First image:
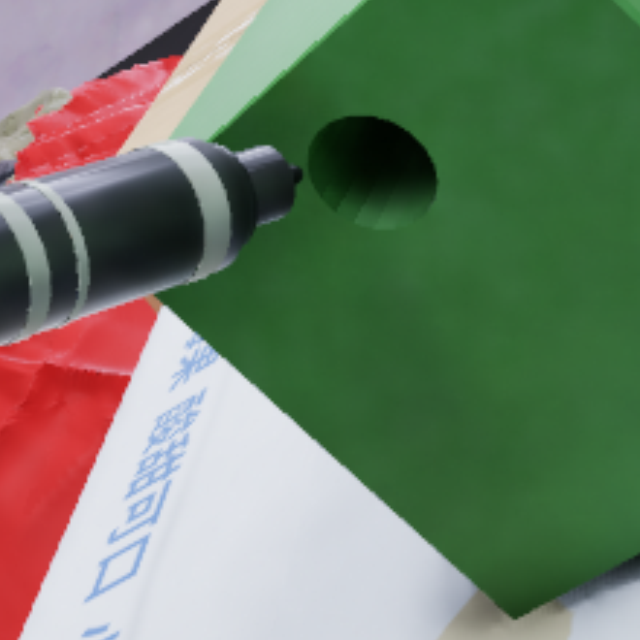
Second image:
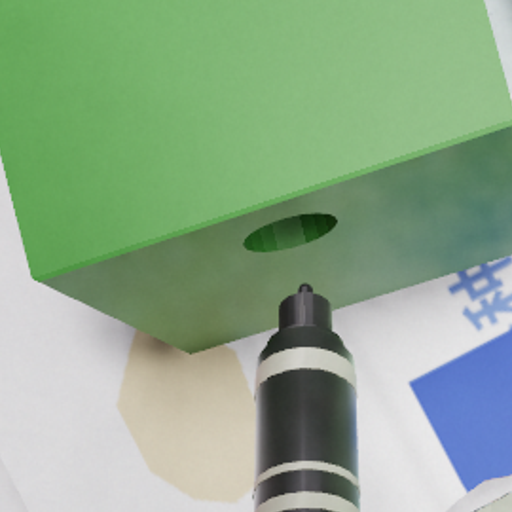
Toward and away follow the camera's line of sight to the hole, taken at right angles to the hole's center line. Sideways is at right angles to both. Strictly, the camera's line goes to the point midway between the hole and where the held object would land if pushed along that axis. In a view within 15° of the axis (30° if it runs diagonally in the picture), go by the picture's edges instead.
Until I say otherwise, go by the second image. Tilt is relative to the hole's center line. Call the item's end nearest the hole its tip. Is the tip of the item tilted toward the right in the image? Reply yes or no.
yes

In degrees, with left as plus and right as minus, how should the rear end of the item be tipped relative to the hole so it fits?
-11°

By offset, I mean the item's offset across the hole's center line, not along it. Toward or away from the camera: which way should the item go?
Away from the camera

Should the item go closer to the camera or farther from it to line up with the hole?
Farther

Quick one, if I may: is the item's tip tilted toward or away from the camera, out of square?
Away

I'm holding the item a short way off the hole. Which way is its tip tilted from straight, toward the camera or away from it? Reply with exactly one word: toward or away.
away
